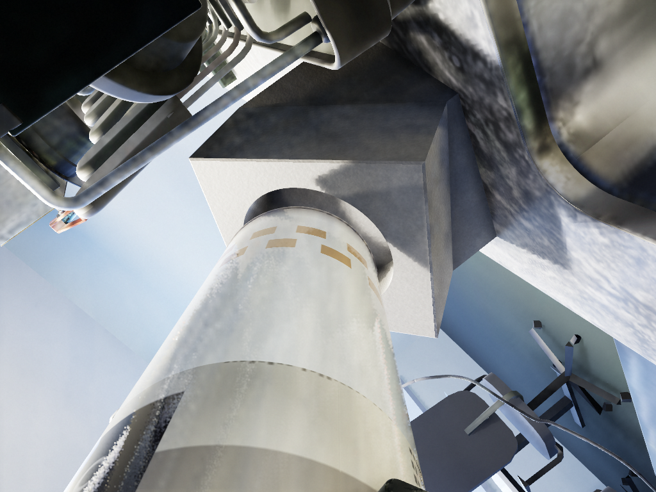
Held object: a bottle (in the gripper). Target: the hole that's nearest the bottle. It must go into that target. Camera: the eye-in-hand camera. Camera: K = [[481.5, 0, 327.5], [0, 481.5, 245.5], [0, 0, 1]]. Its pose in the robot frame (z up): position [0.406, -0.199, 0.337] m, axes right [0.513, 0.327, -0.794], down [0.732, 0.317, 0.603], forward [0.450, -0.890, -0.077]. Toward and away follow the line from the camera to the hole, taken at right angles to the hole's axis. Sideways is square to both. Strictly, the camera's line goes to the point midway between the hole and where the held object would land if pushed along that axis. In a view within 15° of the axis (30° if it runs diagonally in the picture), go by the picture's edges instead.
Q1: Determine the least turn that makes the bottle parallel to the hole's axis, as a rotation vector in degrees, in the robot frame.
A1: [29, 9, -9]
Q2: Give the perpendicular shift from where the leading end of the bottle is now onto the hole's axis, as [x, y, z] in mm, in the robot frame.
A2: [0.5, 0.2, -0.2]
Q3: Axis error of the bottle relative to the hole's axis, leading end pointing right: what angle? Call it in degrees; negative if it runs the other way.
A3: -7
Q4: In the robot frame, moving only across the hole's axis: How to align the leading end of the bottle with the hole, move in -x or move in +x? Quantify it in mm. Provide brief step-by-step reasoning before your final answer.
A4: Move right ≈ 0.6 mm, along [0.80, 0.42, -0.42]
Move away from the camera ≈ 0.1 mm, along [0.60, -0.57, 0.57]
x: 0.6 × 0.8 + 0.1 × 0.6 = 0.5 mm
So: +x, 0.5 mm
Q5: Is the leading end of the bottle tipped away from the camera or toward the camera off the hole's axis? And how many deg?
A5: Away, 30°
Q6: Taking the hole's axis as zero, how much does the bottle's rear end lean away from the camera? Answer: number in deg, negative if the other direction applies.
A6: -30
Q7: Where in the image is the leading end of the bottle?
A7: [298, 283]
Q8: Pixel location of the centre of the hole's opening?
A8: [315, 253]
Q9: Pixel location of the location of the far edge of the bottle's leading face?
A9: [270, 347]
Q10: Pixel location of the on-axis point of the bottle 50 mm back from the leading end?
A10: [289, 335]
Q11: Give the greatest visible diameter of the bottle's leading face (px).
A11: 158 px
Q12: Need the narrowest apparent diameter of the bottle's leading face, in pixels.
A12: 146 px
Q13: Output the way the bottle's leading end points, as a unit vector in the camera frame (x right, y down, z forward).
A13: [0.01, -0.31, 0.95]
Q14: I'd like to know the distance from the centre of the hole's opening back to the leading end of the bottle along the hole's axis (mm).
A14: 21.6 mm
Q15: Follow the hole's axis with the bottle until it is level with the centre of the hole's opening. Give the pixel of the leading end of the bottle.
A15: [314, 253]
